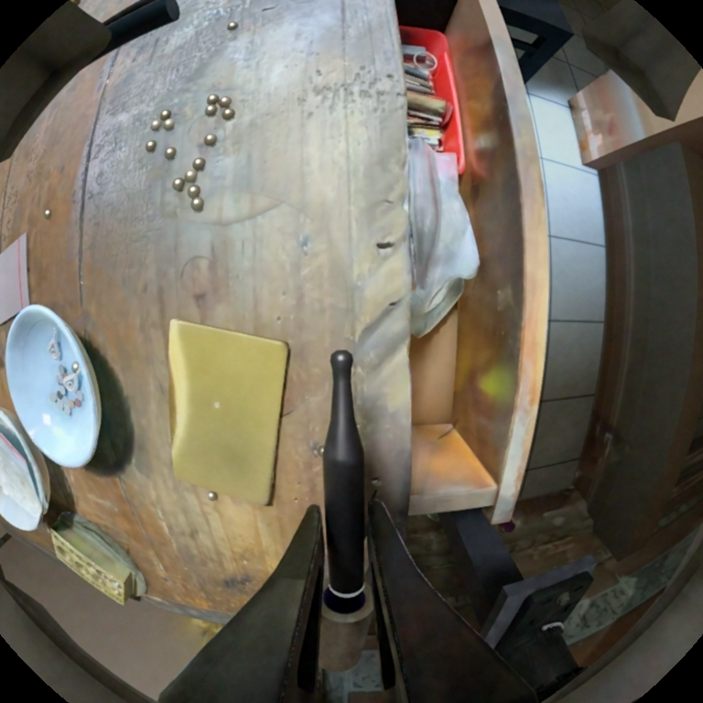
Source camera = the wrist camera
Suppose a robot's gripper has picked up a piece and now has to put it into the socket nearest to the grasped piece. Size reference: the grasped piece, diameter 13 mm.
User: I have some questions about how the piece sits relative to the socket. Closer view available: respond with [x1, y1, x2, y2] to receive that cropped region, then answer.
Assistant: [230, 470, 430, 670]
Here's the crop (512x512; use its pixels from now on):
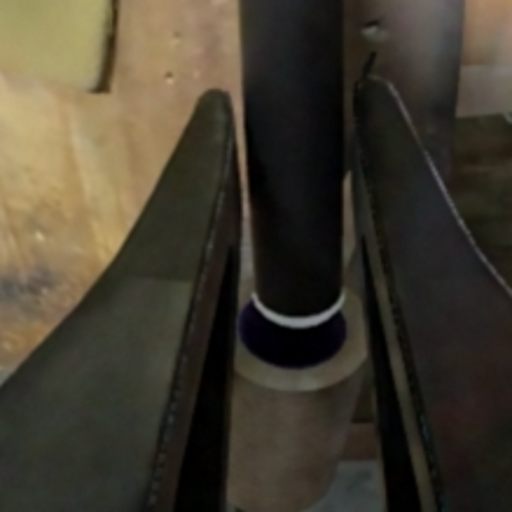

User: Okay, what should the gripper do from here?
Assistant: Tilt the piece's tail end 6° to the right and 7° nearer to the camera, pivoting on its leading end. Shift the piece 0.30 cm further from the camera. Then slide it straight in.

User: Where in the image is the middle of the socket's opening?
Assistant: (292, 327)

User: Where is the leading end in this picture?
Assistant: (299, 303)

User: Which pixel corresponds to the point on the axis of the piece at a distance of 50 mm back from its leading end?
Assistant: (291, 19)

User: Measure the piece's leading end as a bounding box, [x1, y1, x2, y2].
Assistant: [257, 277, 340, 332]

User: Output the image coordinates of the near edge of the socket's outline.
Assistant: (287, 365)

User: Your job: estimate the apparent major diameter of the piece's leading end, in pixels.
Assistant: 82 px

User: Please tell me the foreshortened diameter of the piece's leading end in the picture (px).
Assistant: 54 px

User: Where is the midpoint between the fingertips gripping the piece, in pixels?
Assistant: (295, 111)

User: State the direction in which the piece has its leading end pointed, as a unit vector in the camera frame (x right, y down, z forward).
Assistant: [0.01, 1.00, 0.06]

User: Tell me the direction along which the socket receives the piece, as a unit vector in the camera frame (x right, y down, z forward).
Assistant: [-0.08, 0.98, 0.19]

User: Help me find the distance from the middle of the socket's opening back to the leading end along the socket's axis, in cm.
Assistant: 1.15 cm

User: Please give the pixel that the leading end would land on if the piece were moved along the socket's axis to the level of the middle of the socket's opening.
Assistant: (293, 342)

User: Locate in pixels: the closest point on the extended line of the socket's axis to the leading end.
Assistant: (297, 288)
